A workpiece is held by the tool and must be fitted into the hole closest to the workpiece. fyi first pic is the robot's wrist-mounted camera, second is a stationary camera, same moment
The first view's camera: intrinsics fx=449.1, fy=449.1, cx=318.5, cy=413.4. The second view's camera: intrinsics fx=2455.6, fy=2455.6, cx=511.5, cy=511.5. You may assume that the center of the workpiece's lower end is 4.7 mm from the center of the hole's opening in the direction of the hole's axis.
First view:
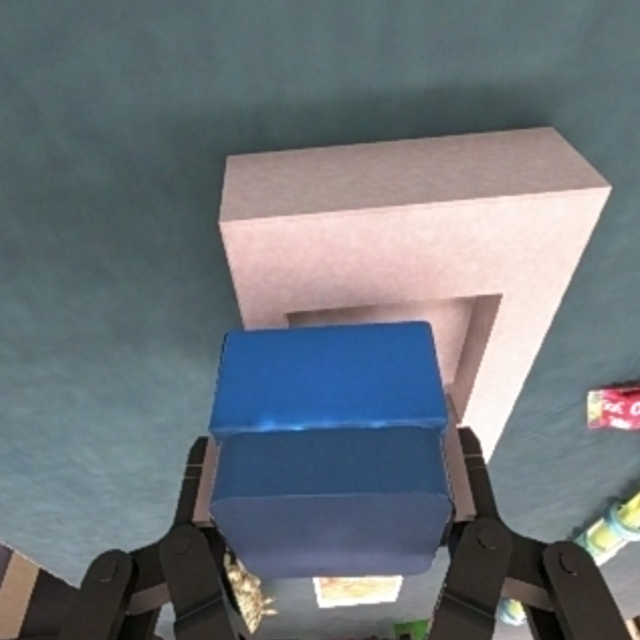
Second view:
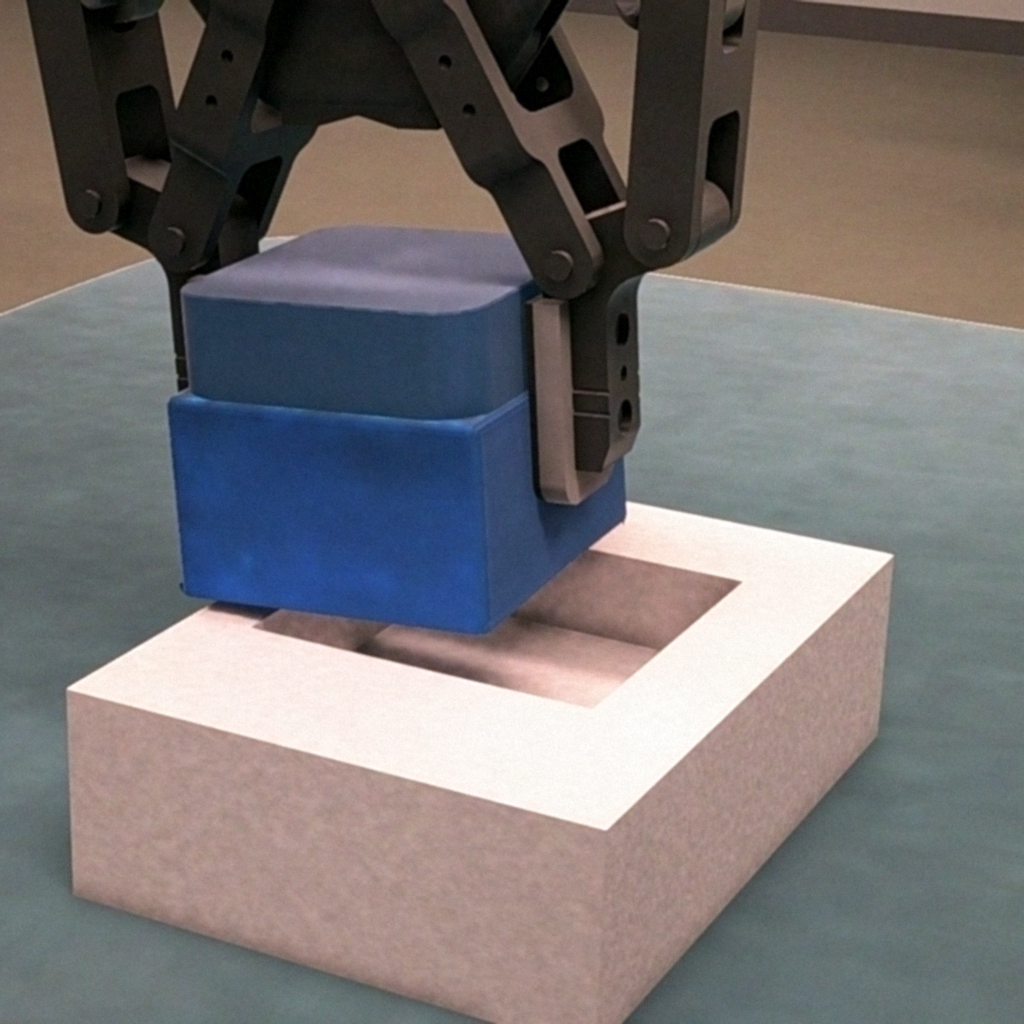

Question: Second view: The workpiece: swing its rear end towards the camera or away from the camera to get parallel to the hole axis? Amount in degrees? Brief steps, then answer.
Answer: Leading end at (410, 558)
50 mm back along its center line: (394, 301)
If it were straight, that would be at (414, 303)
The difference has a component of 1.9 px away from the camera
At about 1.46 px/mm, that's 1.9 / 1.46 = 1.3 mm
Its rear end leans asin(1.3 / 50) = 1° that way, so its leading end points towards the camera
=> towards, 1°
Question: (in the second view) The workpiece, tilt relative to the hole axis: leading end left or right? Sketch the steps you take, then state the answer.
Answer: Leading end at (410, 558)
50 mm back along its center line: (394, 301)
If it were straight, that would be at (414, 303)
The difference has a component of 21.1 px left
At about 5.48 px/mm, that's 21.1 / 5.48 = 3.9 mm
Its rear end leans asin(3.9 / 50) = 4° that way, so its leading end points right
=> right
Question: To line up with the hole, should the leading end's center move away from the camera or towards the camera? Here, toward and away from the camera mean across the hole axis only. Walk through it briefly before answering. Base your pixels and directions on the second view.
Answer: The second view: leading end at (410, 558), hole at (504, 603)
The first view: leading end at (331, 391), hole at (386, 378)
Let g be the gap along the axis, d the offset away from the second view's camera, and s the offset to the right in the second view
s ≈ -18.0 mm
In the second view it looks 8.0 mm out along the axis: 0.93 g + 0.38 d + 0.01 s = 8.0
In the first view it looks 0.4 mm out along the axis: 0.75 g - 0.64 d - 0.18 s = 0.4
Solving: g = 4.7 mm, d = 10.0 mm
=> towards
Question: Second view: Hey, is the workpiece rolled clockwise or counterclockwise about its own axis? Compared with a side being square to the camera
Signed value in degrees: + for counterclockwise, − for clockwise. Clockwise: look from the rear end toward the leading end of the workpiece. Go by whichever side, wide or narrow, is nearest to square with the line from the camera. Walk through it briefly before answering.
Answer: Across its leading end, its midline runs from (267, 541) to (561, 576)
Square to the camera, that would run from (244, 569) to (575, 548)
So it's rolled about 29° clockwise
=> -29
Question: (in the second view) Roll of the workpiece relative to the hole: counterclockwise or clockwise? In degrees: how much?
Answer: counterclockwise, 1°
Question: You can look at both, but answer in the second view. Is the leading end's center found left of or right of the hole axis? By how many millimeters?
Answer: left, 18.0 mm
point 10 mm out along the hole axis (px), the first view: (391, 398)
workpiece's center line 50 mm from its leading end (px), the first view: (333, 522)
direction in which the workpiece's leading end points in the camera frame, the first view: [0.01, -0.80, 0.61]
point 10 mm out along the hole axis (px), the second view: (506, 553)
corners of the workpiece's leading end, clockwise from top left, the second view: (179, 595), (346, 492), (627, 523), (485, 636)
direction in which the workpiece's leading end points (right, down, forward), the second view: [0.05, 0.95, 0.32]
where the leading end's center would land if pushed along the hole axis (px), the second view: (409, 581)
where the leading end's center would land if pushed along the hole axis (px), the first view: (330, 382)
